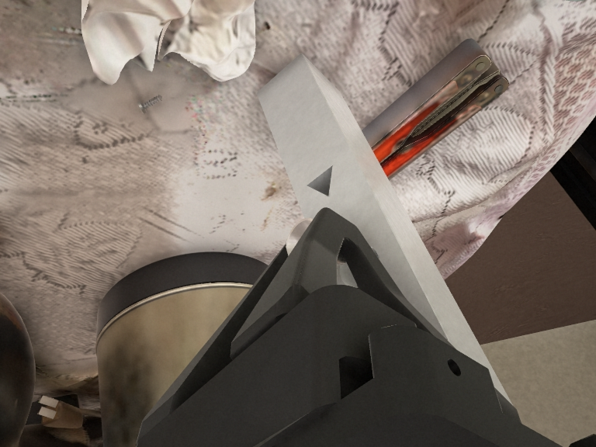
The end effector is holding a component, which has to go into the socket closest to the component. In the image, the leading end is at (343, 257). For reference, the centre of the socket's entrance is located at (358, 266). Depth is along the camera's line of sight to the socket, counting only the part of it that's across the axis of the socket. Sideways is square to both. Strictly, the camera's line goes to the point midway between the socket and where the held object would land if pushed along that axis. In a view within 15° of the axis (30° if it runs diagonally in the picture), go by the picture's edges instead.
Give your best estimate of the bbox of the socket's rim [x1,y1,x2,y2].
[339, 244, 379, 288]
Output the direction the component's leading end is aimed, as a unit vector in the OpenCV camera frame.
[0.73, 0.30, 0.61]
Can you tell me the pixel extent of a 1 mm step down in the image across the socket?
2.8
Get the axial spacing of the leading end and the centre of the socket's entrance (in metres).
0.012 m
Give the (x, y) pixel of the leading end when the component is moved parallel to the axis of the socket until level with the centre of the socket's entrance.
(361, 268)
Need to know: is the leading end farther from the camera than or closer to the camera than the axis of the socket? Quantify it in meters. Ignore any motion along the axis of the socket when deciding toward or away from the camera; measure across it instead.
closer, 0.002 m
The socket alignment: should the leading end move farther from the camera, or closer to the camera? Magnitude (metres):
farther, 0.002 m
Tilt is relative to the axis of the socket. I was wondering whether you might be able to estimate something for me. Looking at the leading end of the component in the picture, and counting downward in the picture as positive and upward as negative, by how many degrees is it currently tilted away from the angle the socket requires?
-7°
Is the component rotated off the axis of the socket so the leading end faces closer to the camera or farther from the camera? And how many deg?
closer, 7 deg
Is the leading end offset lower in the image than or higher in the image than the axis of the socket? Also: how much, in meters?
0.000 m
